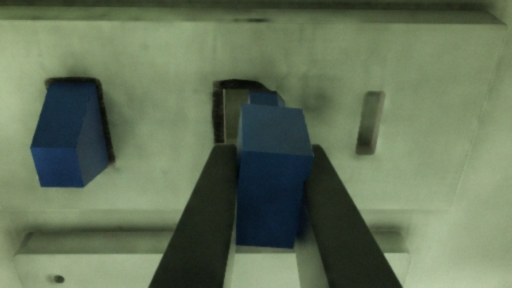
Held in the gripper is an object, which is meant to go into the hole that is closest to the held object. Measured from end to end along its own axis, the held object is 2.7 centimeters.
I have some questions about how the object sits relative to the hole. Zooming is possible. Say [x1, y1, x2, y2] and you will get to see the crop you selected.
[130, 10, 360, 240]
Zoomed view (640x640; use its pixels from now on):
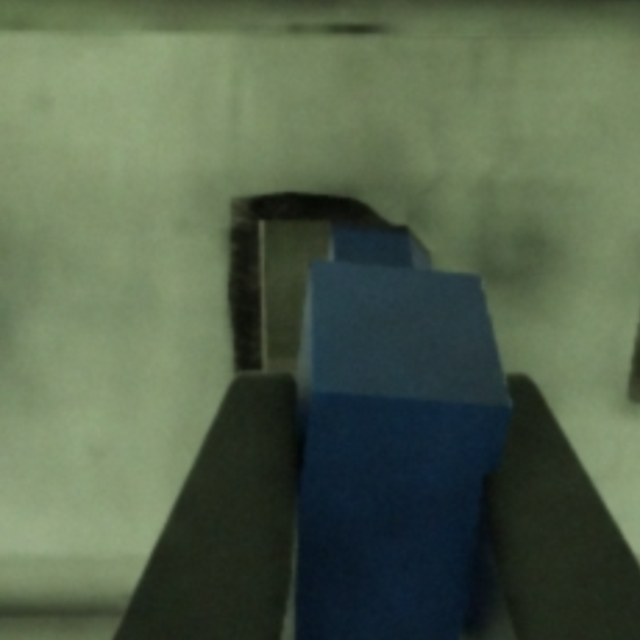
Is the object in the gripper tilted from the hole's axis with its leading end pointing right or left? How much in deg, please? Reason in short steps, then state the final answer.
Leading end at (369, 317)
20 mm back along its center line: (382, 472)
If it were straight, that would be at (379, 471)
The difference has a component of 3.3 px right
At about 15.12 px/mm, that's 3.3 / 15.12 = 0.2 mm
Its rear end leans asin(0.2 / 20) = 1° that way, so its leading end points left
So: left, 1°
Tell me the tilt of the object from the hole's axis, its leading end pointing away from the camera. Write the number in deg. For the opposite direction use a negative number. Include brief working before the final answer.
Leading end at (369, 317)
20 mm back along its center line: (382, 472)
If it were straight, that would be at (379, 471)
The difference has a component of 0.3 px away from the camera
At about 12.03 px/mm, that's 0.3 / 12.03 = 0.0 mm
Its rear end leans asin(0.0 / 20) = 0° that way
So: 0
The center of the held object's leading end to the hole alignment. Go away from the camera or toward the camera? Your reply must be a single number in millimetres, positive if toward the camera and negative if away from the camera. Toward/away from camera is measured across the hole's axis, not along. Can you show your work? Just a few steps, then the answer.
Leading end at (369, 317), hole at (320, 321)
Gap along the axis ≈ 3.8 mm
Pushed straight in, it lands at (367, 293)
Its miss has a component of 26.3 px toward the camera
Scale that way ≈ 10.58 px/mm
Offset = 26.3 / 10.58 = 2.5 mm
So: -2.5
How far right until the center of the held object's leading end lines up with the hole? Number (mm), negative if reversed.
-3.9
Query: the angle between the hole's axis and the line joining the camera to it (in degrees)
31°
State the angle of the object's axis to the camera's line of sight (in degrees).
31°
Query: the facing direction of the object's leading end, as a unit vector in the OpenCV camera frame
[-0.03, -0.55, 0.84]
